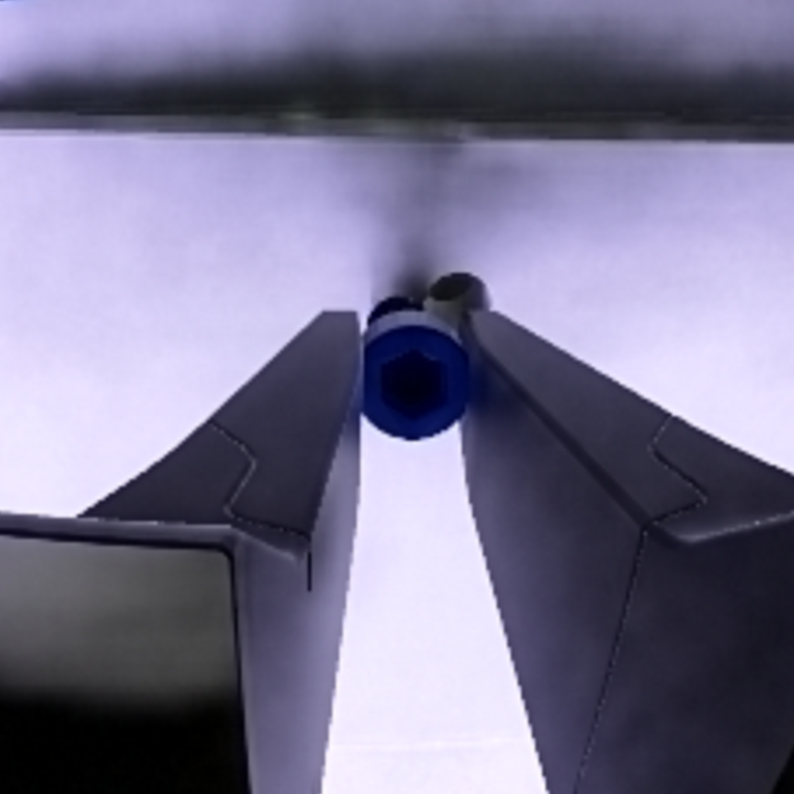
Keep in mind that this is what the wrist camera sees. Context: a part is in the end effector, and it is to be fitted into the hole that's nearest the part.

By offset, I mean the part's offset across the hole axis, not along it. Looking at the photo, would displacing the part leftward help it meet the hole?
No
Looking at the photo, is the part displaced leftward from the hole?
Yes
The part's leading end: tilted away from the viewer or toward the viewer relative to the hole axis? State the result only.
away
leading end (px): (397, 325)
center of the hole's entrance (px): (458, 304)
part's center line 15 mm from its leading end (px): (404, 353)
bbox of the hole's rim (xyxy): [425, 273, 491, 335]
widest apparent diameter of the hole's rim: 67 px
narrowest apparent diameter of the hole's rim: 61 px
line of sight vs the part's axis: 12.9°
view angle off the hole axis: 21.7°
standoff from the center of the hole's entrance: 1.7 mm
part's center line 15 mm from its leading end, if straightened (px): (407, 371)
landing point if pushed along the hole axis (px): (396, 321)
